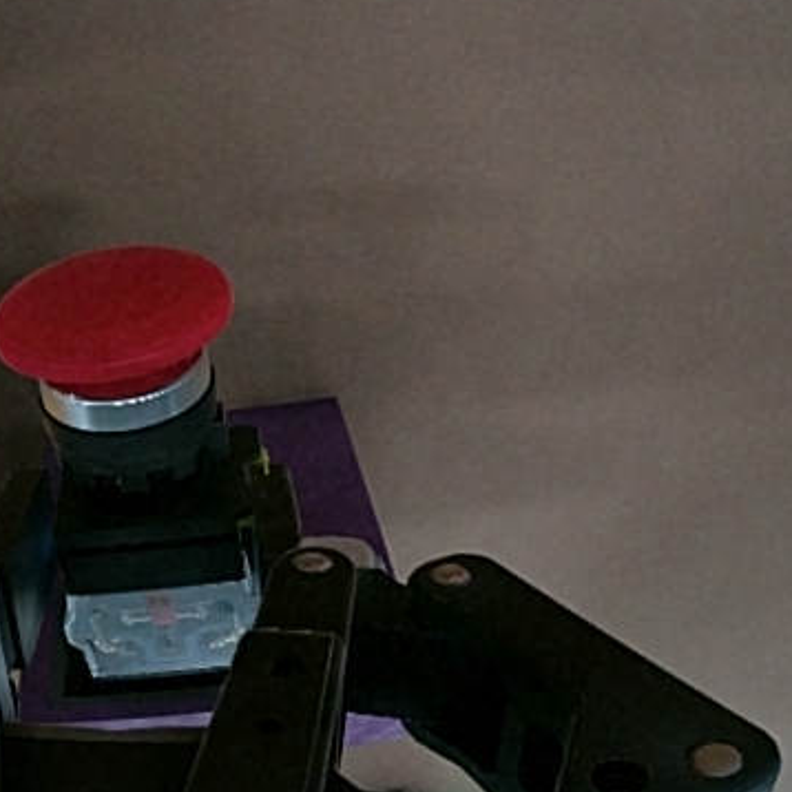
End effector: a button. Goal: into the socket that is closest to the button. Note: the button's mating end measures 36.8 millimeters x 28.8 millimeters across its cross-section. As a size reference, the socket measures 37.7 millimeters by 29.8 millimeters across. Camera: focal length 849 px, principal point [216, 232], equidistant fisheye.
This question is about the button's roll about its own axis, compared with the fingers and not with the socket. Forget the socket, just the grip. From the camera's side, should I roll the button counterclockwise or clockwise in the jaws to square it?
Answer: clockwise
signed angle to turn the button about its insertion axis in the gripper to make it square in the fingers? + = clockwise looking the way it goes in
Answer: +2°
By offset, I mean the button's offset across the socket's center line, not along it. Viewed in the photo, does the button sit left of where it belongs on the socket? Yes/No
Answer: No
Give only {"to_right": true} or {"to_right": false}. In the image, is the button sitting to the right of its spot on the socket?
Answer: {"to_right": true}
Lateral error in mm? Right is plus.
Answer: 4.4 mm
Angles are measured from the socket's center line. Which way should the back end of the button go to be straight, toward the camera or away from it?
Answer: Toward the camera, by 5°.
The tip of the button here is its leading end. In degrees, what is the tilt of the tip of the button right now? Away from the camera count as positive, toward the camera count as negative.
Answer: -5°
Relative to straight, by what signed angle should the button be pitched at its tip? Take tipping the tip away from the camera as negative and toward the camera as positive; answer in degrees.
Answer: -5°
